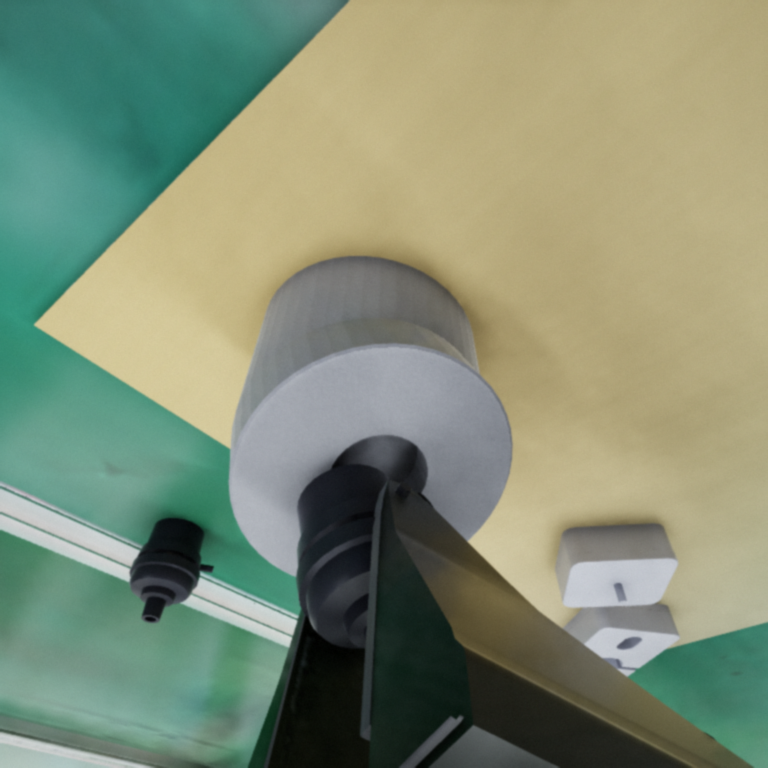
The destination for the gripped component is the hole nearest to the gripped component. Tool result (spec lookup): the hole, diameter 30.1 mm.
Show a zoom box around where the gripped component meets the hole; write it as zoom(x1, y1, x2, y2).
zoom(180, 370, 460, 650)
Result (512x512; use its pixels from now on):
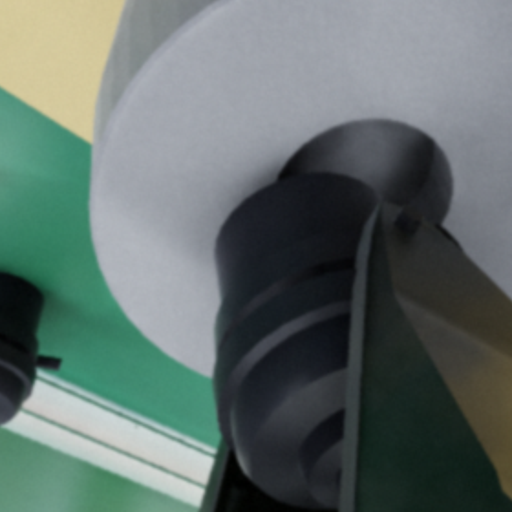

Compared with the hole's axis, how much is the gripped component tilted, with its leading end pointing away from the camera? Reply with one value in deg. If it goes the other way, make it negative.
-8

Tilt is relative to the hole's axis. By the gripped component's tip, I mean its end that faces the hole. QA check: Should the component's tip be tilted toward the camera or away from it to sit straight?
The tip should be tilted 8° away from the camera.

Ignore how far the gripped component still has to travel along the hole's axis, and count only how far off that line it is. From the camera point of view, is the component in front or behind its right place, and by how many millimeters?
Behind, 1.6 mm

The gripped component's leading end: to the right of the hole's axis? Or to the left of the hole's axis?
Left

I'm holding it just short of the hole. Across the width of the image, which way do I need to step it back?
To the right.

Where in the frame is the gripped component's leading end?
(304, 242)

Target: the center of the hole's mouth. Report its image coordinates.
(363, 199)

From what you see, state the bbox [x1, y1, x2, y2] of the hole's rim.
[270, 119, 452, 275]

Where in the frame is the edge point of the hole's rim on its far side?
(383, 269)

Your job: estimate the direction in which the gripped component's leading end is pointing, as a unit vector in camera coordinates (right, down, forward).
[-0.27, -0.52, 0.81]

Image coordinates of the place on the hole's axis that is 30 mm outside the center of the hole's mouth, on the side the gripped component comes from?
(410, 328)

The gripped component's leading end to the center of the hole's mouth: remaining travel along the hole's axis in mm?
3.5 mm

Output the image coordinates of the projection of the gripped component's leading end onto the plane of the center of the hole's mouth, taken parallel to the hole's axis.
(300, 229)

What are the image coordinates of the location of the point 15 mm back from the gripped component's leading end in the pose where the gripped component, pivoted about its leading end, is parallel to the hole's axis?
(320, 306)

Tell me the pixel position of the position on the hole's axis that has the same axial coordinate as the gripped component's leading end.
(368, 212)
